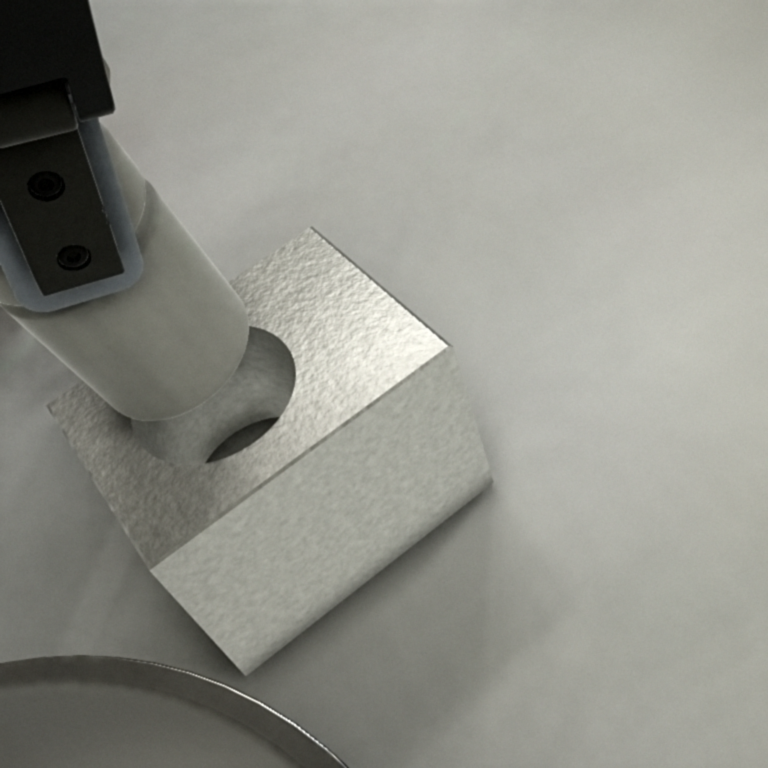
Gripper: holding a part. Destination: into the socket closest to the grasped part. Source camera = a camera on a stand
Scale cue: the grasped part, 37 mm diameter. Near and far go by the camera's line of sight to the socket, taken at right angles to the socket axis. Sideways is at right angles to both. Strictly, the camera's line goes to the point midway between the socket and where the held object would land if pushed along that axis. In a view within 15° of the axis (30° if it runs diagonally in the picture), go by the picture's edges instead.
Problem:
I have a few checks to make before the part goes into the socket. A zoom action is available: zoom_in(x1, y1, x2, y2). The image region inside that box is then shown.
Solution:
zoom_in(30, 190, 360, 520)
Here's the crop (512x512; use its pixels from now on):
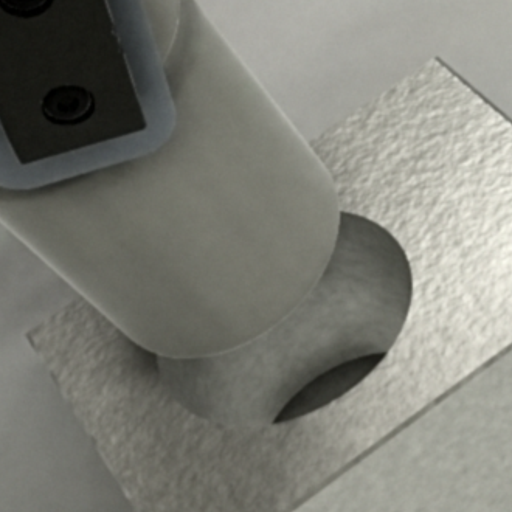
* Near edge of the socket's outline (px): [337, 398]
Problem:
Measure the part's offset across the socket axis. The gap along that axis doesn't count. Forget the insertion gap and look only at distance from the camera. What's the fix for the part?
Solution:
Move it toward the camera.
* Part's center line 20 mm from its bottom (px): [156, 173]
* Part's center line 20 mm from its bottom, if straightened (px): [173, 161]
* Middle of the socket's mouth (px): [283, 312]
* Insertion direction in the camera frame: [0.24, 0.61, 0.75]
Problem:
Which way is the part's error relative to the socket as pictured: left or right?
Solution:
Left
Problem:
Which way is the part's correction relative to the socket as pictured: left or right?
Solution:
Right
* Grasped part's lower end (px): [232, 255]
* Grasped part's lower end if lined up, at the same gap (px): [272, 294]
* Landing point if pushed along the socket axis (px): [243, 273]
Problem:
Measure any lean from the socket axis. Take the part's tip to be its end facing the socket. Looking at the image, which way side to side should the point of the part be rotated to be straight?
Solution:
Left
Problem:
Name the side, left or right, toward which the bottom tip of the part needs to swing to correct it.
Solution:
left
